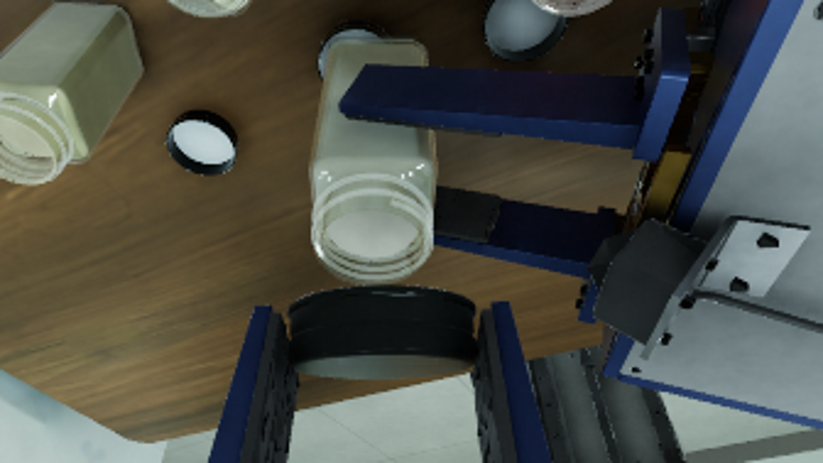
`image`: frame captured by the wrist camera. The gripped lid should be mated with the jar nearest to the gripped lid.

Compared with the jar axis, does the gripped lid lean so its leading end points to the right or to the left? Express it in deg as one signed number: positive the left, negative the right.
1.7
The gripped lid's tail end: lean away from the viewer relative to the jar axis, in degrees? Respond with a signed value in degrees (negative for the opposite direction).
23.0
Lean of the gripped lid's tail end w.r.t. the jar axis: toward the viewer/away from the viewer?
Away
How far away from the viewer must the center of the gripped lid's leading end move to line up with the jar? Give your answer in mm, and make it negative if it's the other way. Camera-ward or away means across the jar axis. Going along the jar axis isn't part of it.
22.4
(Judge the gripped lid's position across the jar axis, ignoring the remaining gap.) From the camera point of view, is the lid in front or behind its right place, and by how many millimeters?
In front, 22.4 mm
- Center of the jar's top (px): x=371, y=250
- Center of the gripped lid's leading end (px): x=381, y=310
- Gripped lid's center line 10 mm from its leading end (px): x=382, y=355
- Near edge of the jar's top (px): x=372, y=206
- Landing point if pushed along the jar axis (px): x=382, y=194
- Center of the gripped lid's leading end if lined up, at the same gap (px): x=368, y=363
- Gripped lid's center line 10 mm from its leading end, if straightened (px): x=381, y=349
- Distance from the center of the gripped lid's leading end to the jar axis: 22.5 mm
